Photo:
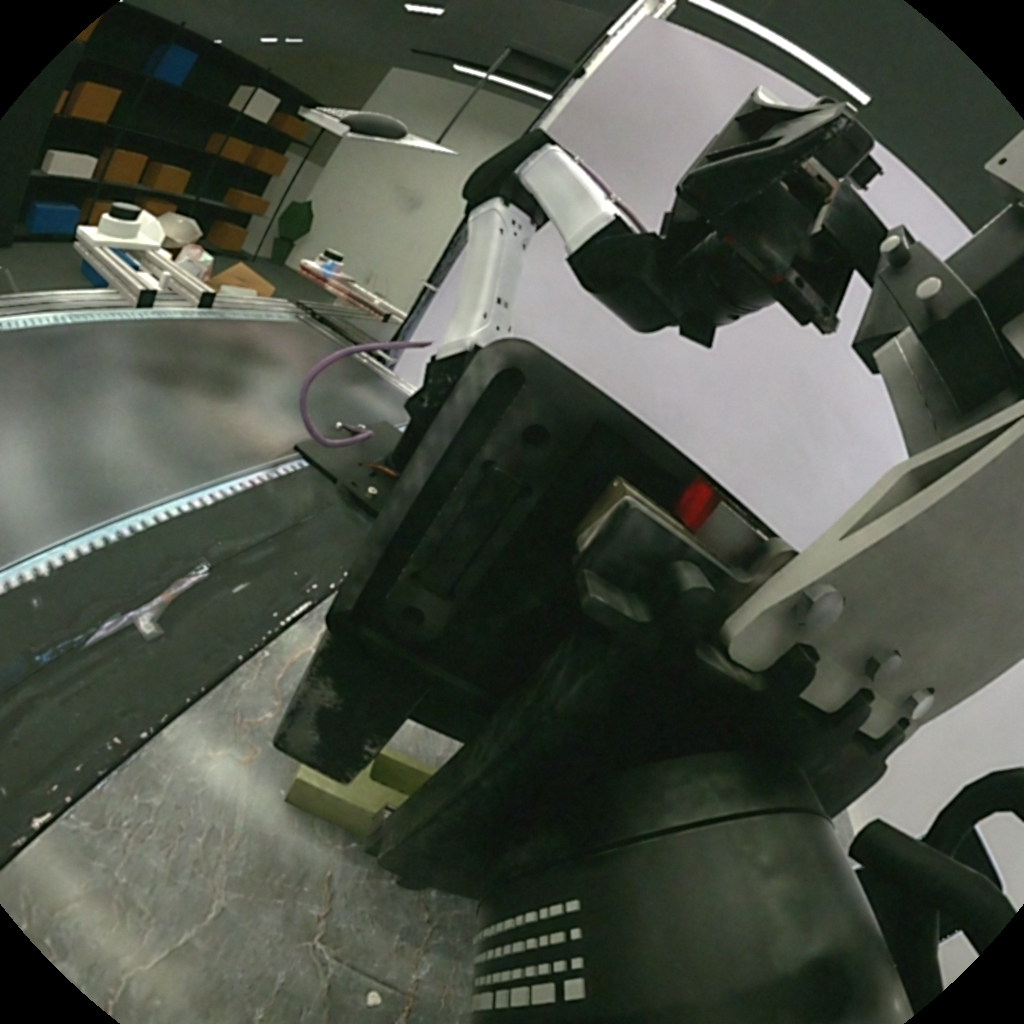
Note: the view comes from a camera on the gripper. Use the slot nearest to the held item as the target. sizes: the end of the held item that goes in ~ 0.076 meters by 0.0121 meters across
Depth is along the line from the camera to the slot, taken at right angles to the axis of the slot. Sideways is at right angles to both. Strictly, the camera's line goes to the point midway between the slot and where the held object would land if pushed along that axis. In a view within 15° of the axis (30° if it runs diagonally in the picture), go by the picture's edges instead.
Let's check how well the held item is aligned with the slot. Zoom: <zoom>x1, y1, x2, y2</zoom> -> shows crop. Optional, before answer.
<zoom>230, 610, 510, 890</zoom>
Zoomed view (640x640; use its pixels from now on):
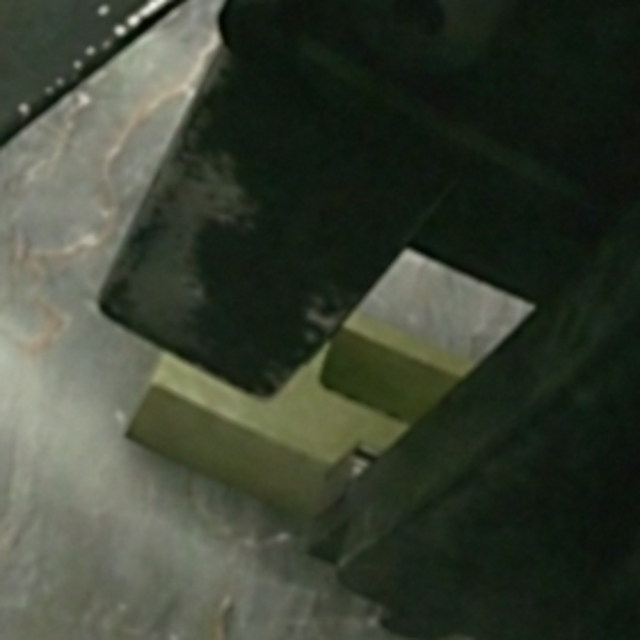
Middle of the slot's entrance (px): (501, 425)
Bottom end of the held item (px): (493, 265)
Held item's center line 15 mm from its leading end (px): (524, 239)
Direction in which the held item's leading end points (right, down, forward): [-0.52, 0.68, 0.51]
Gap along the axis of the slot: 21.0 mm
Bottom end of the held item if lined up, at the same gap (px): (548, 391)
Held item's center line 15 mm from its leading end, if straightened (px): (526, 231)
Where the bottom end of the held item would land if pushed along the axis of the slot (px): (452, 307)
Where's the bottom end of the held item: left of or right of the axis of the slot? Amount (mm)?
Left, 26.7 mm
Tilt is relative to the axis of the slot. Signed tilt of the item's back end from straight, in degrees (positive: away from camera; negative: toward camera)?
-7°
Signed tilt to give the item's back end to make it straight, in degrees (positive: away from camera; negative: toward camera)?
+7°
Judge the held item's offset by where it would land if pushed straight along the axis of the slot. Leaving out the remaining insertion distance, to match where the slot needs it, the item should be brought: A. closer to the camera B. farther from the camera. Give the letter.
A
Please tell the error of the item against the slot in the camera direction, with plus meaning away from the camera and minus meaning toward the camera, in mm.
+12.9 mm
